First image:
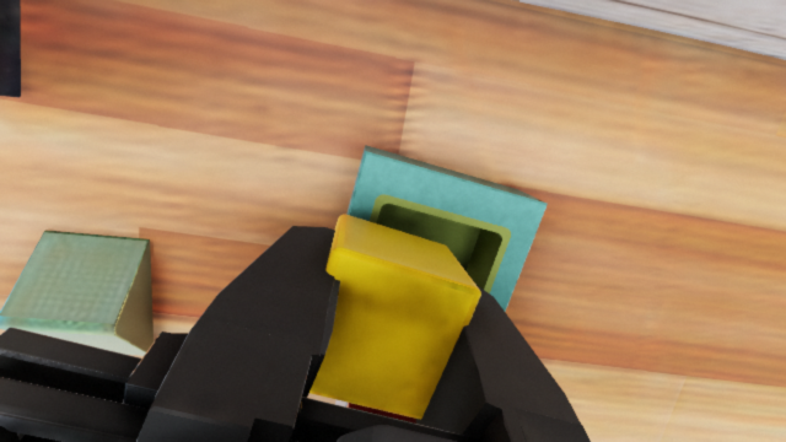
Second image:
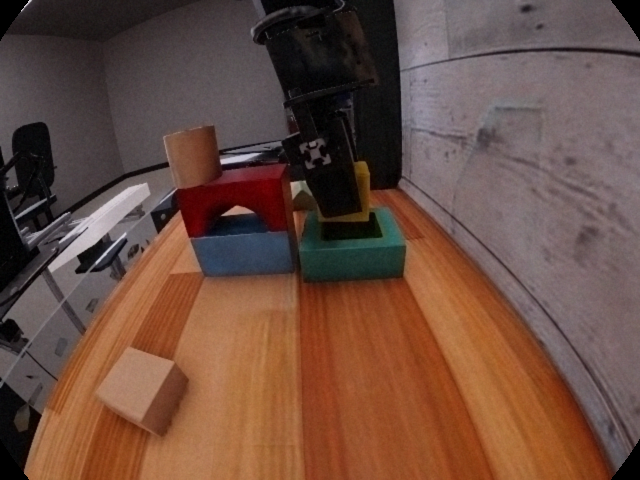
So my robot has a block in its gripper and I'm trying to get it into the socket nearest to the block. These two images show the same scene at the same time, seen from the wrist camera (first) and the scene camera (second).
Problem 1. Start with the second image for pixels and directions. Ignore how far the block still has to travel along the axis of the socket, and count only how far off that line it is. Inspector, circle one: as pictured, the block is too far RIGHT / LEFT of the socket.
Left

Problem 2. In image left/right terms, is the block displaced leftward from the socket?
Yes

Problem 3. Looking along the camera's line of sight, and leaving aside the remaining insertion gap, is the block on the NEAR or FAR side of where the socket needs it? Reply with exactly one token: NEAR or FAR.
FAR

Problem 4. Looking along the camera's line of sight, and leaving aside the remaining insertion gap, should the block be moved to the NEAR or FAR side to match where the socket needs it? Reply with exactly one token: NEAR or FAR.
NEAR

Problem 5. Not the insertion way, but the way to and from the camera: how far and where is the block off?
12.3 mm too far from the camera

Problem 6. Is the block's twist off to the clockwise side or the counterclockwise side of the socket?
clockwise
